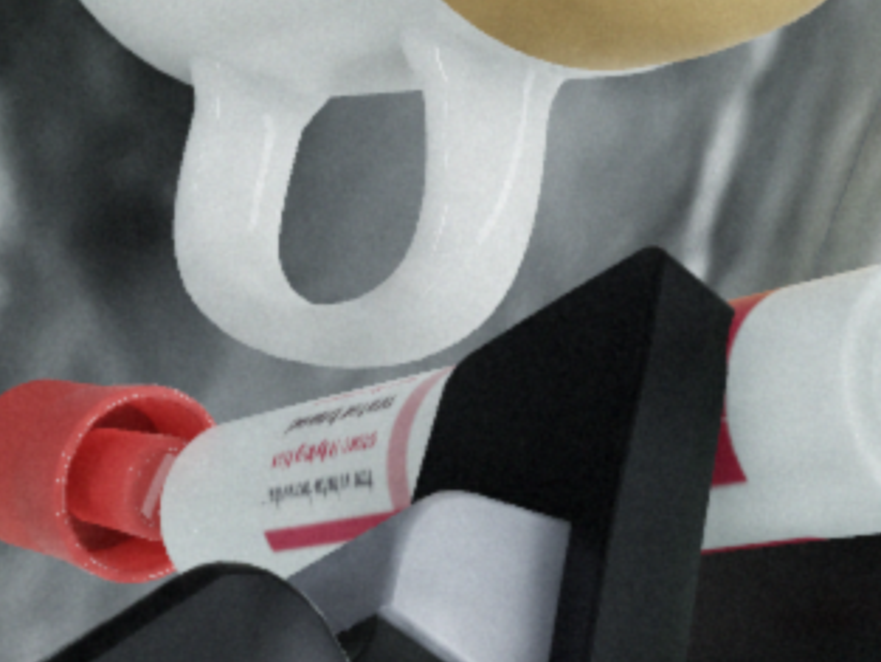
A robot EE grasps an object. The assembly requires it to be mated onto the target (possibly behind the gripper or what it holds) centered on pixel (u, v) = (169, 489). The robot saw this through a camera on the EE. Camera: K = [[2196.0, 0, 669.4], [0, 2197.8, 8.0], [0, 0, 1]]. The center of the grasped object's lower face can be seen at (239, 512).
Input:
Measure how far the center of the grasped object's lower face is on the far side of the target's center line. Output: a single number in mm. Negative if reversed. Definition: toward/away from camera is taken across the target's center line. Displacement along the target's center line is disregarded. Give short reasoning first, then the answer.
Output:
Leading end at (239, 512), target at (169, 489)
Gap along the axis ≈ 4.1 mm
Pushed straight on, it lands at (217, 507)
Its miss has a component of 50.2 px farther from the camera
Scale that way ≈ 9.17 px/mm
Offset = 50.2 / 9.17 = 5.5 mm
=> 5.5
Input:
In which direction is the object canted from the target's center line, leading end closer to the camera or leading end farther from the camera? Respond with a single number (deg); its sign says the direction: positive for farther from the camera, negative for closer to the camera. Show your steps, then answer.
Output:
Leading end at (239, 512)
50 mm back along its center line: (549, 457)
If it were straight, that would be at (576, 583)
The difference has a component of 43.4 px closer to the camera
At about 9.9 px/mm, that's 43.4 / 9.9 = 4.4 mm
Its back end leans asin(4.4 / 50) = 5° that way, so its leading end points farther from the camera
=> 5
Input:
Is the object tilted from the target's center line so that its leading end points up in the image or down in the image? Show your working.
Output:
Leading end at (239, 512)
50 mm back along its center line: (549, 457)
If it were straight, that would be at (576, 583)
The difference has a component of 117.6 px up in the image
At about 13.27 px/mm, that's 117.6 / 13.27 = 8.9 mm
Its back end leans asin(8.9 / 50) = 10° that way, so its leading end points down in the image
=> down
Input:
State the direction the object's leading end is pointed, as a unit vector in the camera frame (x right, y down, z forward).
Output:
[-0.63, 0.25, 0.74]
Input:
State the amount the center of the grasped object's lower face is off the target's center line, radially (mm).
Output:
5.5 mm
